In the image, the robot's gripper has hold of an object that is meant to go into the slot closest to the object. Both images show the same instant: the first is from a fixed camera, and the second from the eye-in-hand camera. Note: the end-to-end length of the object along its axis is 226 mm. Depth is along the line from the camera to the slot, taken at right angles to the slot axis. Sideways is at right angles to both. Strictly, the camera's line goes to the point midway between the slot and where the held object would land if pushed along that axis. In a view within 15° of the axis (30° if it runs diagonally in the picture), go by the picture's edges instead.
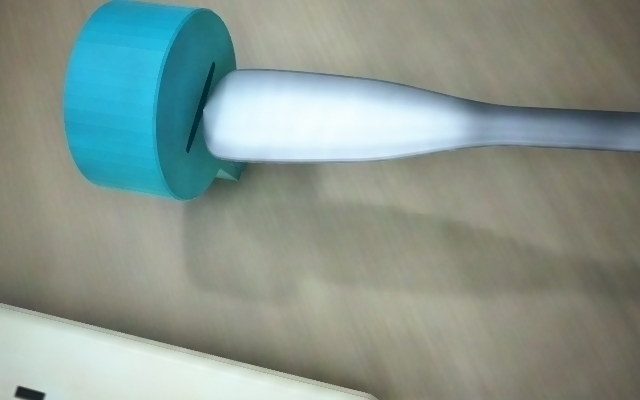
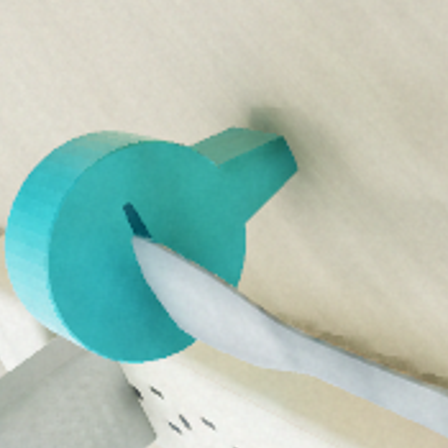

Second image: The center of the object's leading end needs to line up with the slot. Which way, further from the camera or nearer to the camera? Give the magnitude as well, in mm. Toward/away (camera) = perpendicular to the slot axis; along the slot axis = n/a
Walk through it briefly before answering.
The second image: leading end at (148, 276), slot at (151, 252)
The first image: leading end at (204, 111), slot at (201, 106)
Let g be the gap along the axis, d the offset away from the second image's camera, and s the offset downward in the second image
s ≈ 4.6 mm
In the second image it looks 1.1 mm out along the axis: 0.48 g + 0.87 d - 0.02 s = 1.1
In the first image it looks 0.9 mm out along the axis: 0.91 g + 0.1 d - 0.39 s = 0.9
Solving: g = 3.0 mm, d = -0.3 mm
Answer: 0.3 mm further
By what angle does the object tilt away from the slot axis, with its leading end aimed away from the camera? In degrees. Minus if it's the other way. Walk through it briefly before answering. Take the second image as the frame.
Leading end at (148, 276)
50 mm back along its center line: (270, 329)
If it were straight, that would be at (286, 332)
The difference has a component of 15.6 px nearer to the camera
At about 4.97 px/mm, that's 15.6 / 4.97 = 3.1 mm
Its rear end leans asin(3.1 / 50) = 4° that way, so its leading end points further from the camera
Answer: 4
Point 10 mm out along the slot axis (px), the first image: (241, 112)
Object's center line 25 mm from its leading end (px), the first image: (310, 119)
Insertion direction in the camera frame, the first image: [-0.96, -0.16, 0.24]
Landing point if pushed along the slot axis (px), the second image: (141, 273)
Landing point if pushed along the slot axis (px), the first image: (192, 109)
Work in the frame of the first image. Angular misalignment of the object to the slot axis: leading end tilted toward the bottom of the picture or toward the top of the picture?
Down
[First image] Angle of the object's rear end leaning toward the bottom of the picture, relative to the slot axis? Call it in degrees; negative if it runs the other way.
-3
